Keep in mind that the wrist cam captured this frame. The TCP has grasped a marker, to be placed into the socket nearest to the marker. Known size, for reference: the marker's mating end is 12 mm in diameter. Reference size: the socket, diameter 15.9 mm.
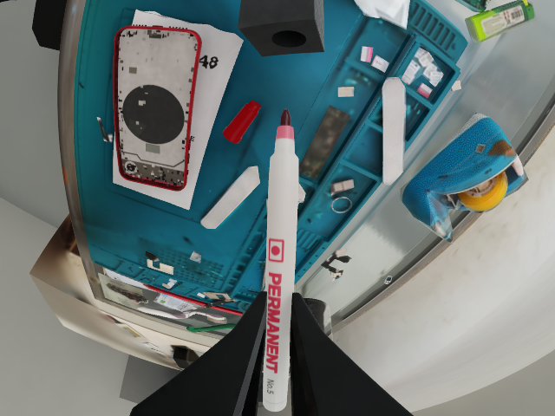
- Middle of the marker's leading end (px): [285, 108]
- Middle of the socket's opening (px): [288, 39]
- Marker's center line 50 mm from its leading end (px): [281, 227]
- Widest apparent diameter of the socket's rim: 35 px
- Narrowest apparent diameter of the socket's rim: 17 px
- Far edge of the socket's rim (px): [288, 47]
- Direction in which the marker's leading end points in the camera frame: [0.04, -1.00, -0.02]
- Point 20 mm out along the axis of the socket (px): [287, 77]
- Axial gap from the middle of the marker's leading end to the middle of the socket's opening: 35.0 mm
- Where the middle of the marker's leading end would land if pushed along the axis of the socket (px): [288, 39]
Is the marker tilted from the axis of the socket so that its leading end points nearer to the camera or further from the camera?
Further
